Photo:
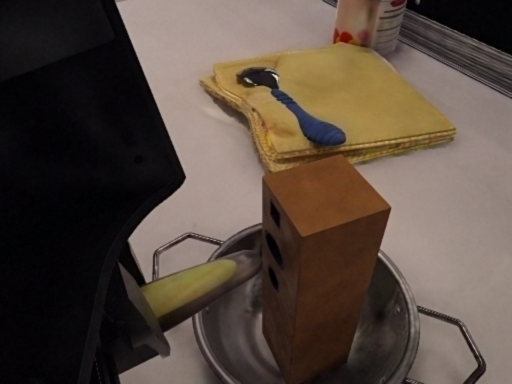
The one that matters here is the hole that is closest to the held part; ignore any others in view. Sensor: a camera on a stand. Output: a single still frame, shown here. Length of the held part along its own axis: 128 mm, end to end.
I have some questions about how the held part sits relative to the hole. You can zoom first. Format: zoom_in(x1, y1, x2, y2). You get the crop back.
zoom_in(140, 140, 330, 330)
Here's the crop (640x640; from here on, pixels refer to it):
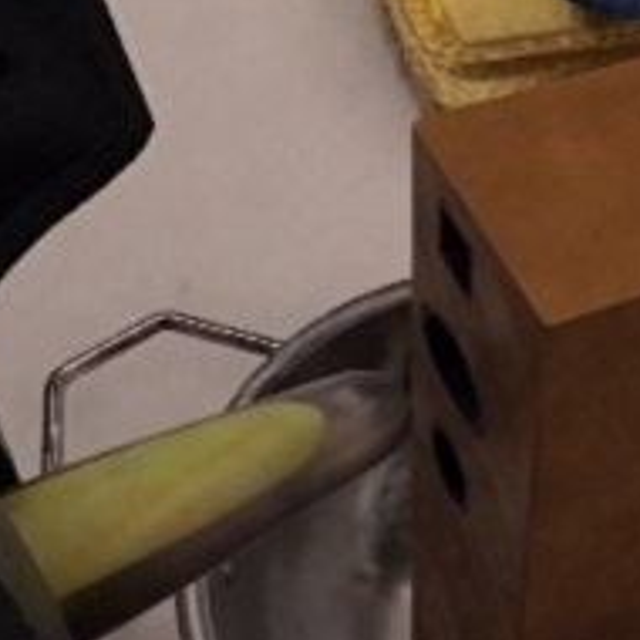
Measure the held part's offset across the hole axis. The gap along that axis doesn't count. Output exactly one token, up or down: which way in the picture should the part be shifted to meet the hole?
up
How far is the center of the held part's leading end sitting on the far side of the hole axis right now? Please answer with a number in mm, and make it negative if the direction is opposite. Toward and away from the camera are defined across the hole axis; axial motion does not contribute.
2
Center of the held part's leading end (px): (409, 395)
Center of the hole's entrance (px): (451, 367)
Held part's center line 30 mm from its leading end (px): (138, 516)
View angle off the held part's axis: 79.9°
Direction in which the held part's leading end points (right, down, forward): [0.90, -0.37, 0.22]
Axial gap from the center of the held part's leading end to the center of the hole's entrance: 5 mm
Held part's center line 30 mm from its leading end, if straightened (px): (129, 489)
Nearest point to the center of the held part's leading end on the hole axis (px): (409, 381)
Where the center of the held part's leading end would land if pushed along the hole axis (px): (452, 381)
